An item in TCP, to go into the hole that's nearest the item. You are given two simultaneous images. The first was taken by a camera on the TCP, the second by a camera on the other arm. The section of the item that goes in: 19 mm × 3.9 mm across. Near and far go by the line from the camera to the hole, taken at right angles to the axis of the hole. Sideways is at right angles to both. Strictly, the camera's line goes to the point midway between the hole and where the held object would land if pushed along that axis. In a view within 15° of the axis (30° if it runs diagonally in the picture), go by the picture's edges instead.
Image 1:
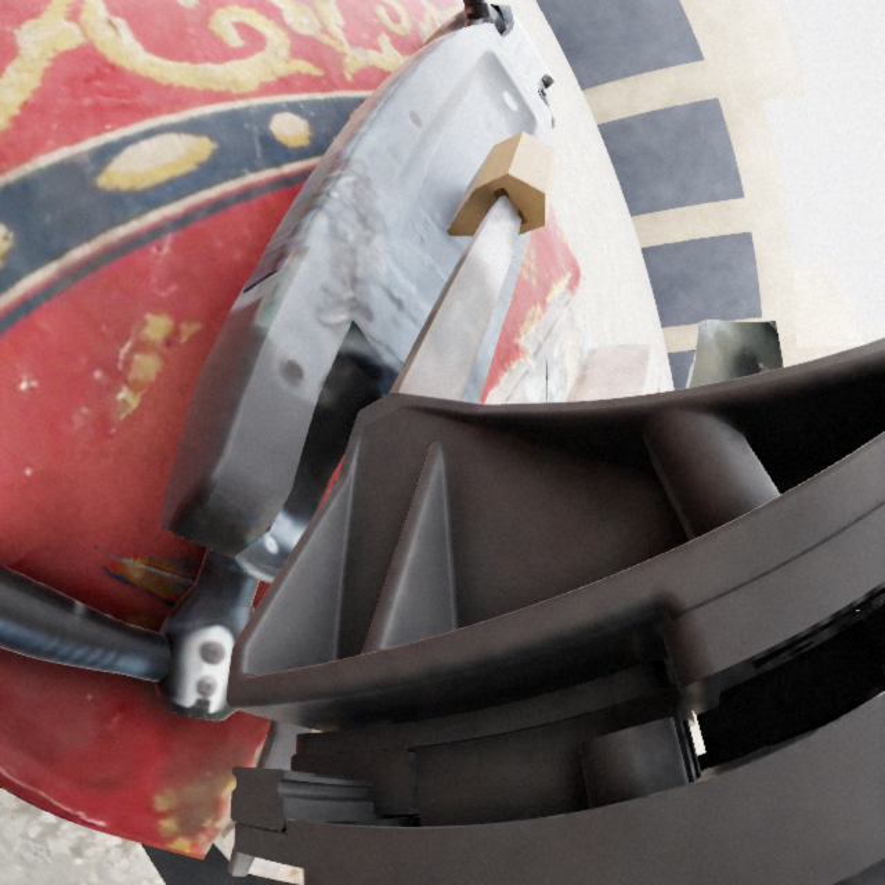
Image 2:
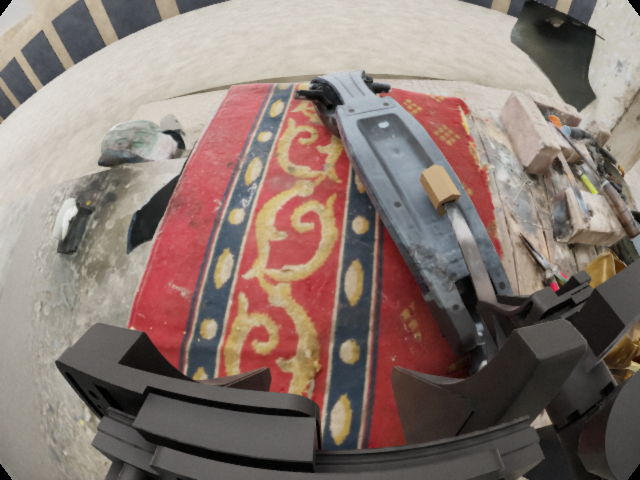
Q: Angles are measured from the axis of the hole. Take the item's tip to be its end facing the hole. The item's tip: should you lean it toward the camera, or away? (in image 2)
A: toward
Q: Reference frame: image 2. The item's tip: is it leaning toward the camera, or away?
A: away
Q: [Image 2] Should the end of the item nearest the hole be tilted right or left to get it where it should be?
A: left
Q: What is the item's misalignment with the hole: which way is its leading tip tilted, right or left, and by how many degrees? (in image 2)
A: Right, 5 degrees
